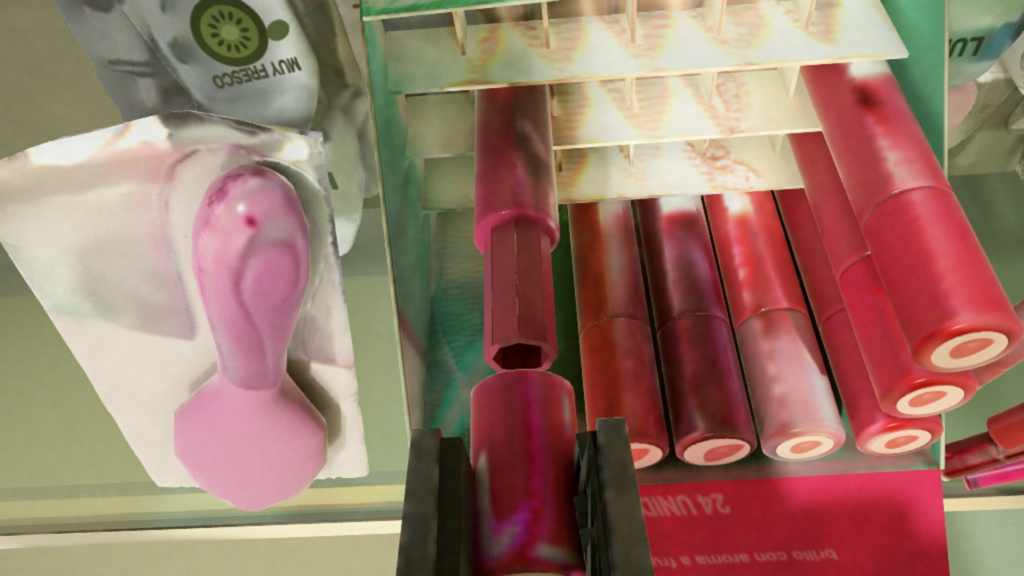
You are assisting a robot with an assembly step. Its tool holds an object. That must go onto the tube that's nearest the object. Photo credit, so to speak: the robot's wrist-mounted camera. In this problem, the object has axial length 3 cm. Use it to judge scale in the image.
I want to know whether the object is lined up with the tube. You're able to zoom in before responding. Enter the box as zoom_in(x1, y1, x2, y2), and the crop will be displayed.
zoom_in(360, 216, 720, 576)
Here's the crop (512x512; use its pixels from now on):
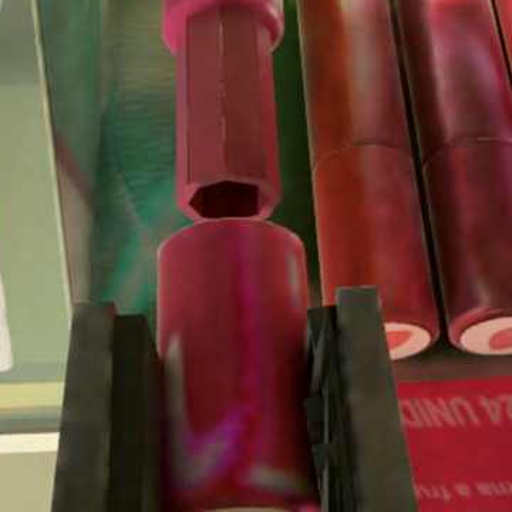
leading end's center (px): (230, 251)
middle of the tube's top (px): (228, 201)
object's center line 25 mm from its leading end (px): (239, 472)
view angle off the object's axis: 63°
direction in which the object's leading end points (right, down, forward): [-0.03, -0.81, 0.58]
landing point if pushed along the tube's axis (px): (228, 187)
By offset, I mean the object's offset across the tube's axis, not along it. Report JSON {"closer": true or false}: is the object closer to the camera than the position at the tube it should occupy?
{"closer": true}
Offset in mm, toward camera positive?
3 mm
